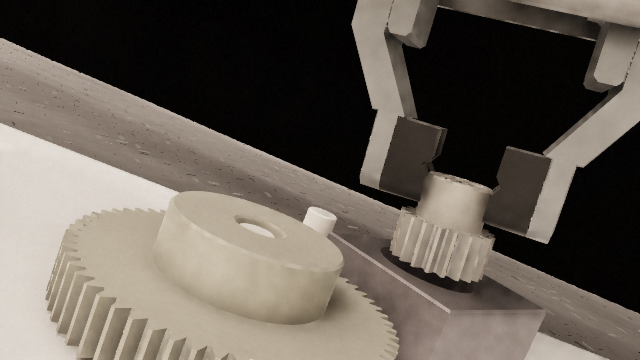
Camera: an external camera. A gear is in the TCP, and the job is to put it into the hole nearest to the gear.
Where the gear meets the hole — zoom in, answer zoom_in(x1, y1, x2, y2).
zoom_in(360, 170, 530, 340)
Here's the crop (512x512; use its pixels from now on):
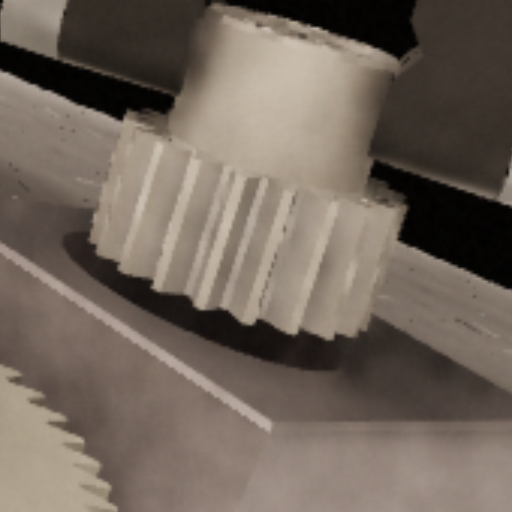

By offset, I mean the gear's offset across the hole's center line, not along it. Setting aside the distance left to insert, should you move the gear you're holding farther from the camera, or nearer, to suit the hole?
Farther

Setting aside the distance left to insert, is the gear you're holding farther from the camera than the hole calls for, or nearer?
Nearer

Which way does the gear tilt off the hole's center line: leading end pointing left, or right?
right

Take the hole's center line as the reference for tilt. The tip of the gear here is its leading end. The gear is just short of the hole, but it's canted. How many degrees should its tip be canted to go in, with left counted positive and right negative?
+5.4°

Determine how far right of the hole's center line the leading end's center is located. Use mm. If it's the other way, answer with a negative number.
1.1

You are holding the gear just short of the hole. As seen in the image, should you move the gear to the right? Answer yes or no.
No

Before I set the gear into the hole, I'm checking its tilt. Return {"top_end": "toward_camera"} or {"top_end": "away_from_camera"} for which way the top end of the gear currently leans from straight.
{"top_end": "toward_camera"}
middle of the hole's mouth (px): [201, 297]
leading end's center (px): [225, 279]
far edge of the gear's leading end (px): [237, 249]
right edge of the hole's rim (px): [345, 361]
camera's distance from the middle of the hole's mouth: 14.5 cm
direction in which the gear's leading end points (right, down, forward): [-0.26, 0.95, 0.16]
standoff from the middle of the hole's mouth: 2.8 mm
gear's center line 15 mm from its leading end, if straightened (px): [299, 106]
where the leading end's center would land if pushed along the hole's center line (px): [212, 310]
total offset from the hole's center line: 2.9 mm
